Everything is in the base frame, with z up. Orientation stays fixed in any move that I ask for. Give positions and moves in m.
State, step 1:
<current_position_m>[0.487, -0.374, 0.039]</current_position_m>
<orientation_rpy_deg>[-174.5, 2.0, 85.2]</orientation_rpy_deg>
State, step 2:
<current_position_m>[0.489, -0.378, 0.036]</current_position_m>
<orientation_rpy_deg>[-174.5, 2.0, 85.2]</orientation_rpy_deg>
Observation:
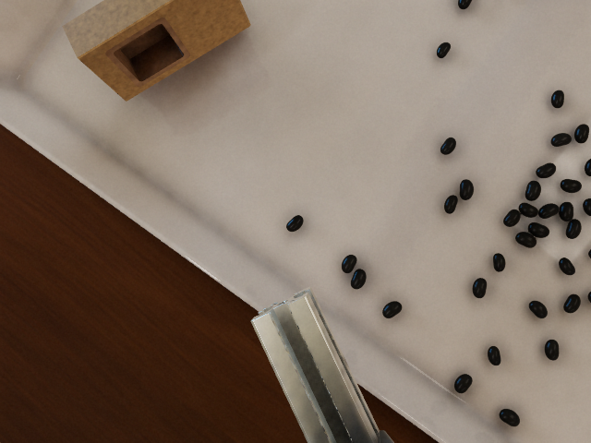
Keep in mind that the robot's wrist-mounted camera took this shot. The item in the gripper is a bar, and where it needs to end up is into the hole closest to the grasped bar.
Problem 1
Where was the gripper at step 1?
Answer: [0.487, -0.374, 0.039]
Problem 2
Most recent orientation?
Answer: [-174.5, 2.0, 85.2]
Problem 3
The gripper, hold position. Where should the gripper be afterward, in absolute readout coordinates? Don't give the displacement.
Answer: [0.489, -0.378, 0.036]
